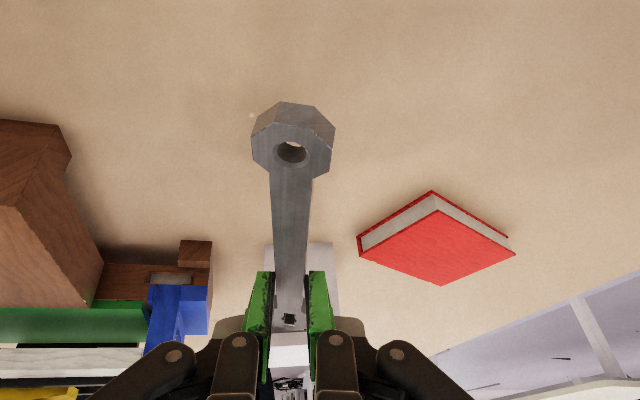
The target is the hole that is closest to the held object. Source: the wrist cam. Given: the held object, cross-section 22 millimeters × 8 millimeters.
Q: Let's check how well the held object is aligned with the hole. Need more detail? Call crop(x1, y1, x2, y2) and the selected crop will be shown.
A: crop(240, 250, 380, 390)
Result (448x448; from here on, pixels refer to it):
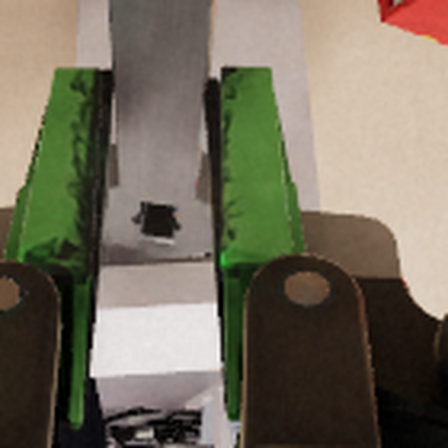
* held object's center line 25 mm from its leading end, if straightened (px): [159, 176]
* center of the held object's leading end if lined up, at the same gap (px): [153, 176]
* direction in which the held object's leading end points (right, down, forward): [-0.07, 0.59, 0.81]
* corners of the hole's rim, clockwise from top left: [100, 219], [209, 213], [211, 256], [99, 262]
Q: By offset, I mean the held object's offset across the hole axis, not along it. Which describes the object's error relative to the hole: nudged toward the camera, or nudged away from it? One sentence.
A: It's nudged toward the camera.
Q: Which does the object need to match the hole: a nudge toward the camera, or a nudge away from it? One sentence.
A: It needs a nudge away from the camera.
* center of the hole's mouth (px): [155, 237]
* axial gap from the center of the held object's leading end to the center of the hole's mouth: 34 mm
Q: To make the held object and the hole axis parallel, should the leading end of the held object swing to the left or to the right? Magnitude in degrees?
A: 0.7 degrees right
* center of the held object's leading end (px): [160, 228]
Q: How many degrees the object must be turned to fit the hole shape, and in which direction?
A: 11.8° counterclockwise
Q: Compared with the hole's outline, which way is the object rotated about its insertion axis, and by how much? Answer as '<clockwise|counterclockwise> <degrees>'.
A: clockwise 11.8
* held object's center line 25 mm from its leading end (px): [161, 179]
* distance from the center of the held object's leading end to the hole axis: 10 mm
